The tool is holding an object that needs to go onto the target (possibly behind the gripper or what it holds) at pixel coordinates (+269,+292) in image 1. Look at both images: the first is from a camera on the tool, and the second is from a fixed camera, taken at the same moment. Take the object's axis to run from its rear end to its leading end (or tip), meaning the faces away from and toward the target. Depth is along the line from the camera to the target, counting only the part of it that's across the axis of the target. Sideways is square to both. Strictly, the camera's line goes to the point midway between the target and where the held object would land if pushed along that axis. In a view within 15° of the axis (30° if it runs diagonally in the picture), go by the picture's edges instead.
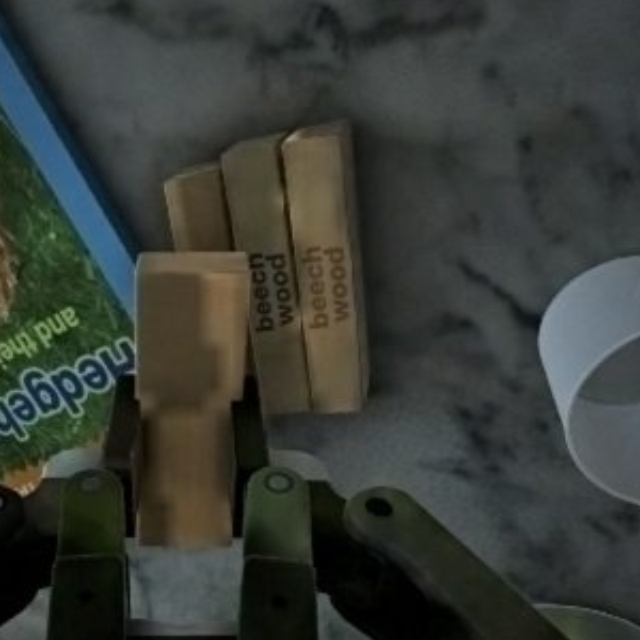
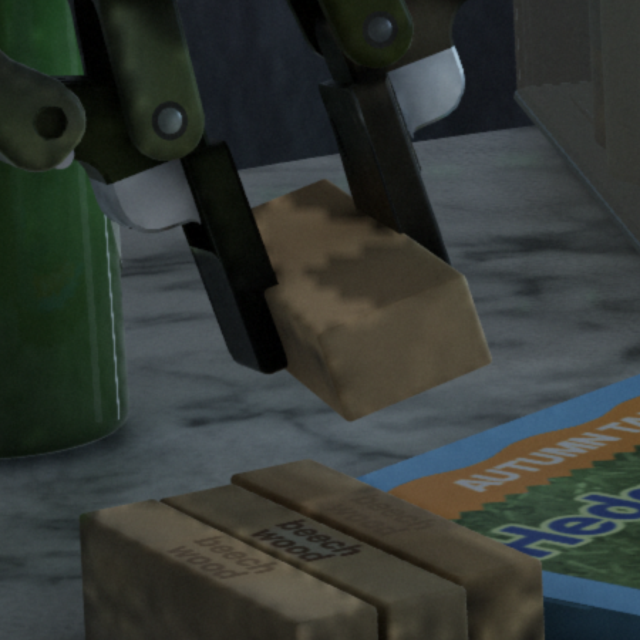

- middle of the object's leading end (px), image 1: [188, 394]
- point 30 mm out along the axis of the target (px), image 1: [248, 334]
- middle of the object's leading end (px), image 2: [352, 340]
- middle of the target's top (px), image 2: [306, 540]
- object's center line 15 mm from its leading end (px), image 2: [323, 255]
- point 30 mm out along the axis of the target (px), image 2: [295, 355]
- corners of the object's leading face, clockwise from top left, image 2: [218, 316], [355, 261], [496, 366], [348, 426]
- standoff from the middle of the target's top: 26 mm
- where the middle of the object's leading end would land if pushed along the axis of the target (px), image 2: [361, 495]
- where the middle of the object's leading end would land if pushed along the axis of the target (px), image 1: [211, 353]

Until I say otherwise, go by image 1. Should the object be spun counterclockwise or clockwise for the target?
Counterclockwise

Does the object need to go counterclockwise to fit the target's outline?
Yes

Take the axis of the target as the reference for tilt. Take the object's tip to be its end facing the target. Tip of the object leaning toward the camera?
No

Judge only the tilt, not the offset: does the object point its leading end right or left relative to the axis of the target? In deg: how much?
left, 14°

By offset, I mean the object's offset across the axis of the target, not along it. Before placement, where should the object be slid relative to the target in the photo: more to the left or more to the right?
It should be slid more to the right.

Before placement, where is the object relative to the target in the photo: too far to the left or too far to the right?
It's too far to the left.

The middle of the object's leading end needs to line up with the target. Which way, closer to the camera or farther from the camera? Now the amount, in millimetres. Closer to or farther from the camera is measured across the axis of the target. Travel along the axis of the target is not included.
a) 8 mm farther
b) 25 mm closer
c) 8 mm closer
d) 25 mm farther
b

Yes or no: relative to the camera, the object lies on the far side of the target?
Yes

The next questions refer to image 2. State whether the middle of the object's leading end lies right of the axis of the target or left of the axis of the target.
right

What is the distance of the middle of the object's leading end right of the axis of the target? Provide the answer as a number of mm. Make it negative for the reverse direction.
9

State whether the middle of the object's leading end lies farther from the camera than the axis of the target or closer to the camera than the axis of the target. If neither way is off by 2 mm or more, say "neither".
farther

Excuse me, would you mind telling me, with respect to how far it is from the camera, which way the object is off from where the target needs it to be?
Too far from the camera
